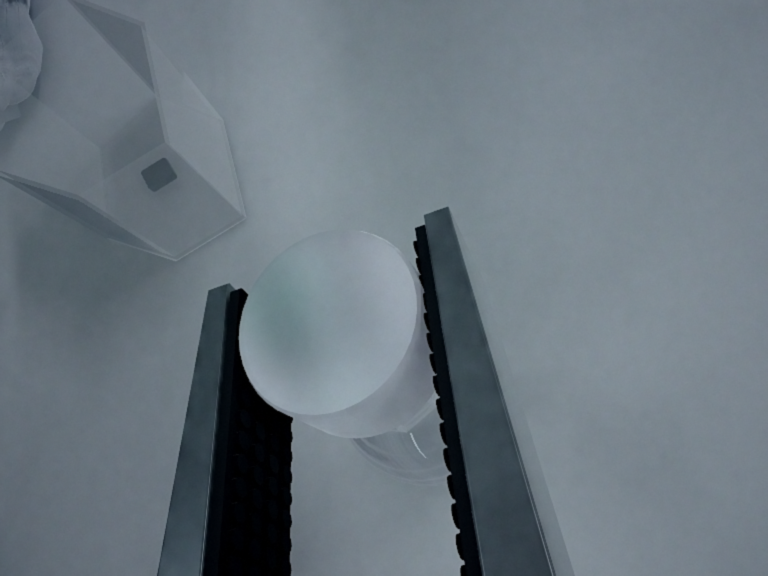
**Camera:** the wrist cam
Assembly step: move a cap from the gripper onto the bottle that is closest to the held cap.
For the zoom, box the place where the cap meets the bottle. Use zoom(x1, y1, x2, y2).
zoom(240, 240, 570, 570)
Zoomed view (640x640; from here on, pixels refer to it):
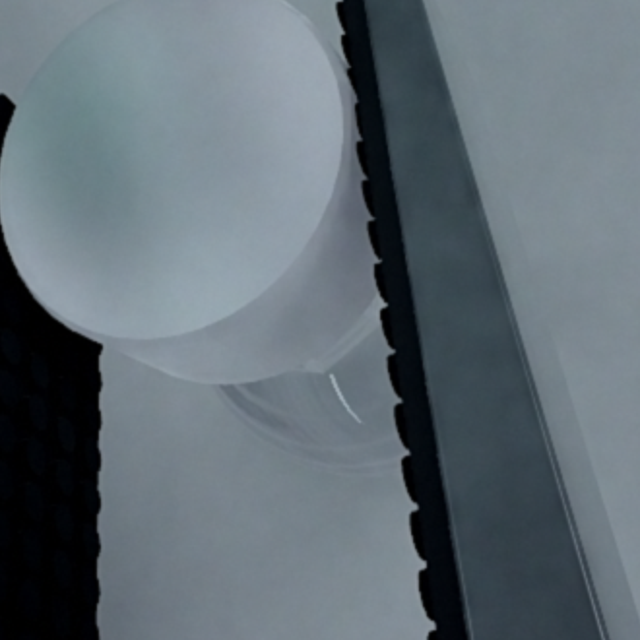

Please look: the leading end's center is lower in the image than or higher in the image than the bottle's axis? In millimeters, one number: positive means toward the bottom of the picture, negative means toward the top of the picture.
0.8

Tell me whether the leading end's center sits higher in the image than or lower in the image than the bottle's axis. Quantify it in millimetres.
Lower, 0.8 mm

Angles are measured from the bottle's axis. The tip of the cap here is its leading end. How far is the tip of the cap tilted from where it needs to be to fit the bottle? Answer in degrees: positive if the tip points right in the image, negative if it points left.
+11°

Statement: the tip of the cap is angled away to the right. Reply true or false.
true

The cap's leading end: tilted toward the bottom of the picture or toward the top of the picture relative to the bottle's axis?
Down

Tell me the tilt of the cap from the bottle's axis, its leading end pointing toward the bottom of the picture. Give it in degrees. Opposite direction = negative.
9
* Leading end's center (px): x=245, y=215
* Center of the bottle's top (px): x=273, y=262
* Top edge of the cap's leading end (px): x=255, y=59
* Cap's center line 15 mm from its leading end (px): x=180, y=163
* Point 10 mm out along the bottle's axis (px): x=259, y=251
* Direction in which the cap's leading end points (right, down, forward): [0.35, 0.38, 0.86]

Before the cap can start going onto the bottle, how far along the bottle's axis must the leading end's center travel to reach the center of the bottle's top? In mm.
Hard to tell when looking along the axis: probably 36 to 54 mm. A look from the side would settle it.
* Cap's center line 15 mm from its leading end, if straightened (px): x=212, y=187
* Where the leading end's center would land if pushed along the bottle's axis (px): x=307, y=267
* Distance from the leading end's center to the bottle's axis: 4.5 mm
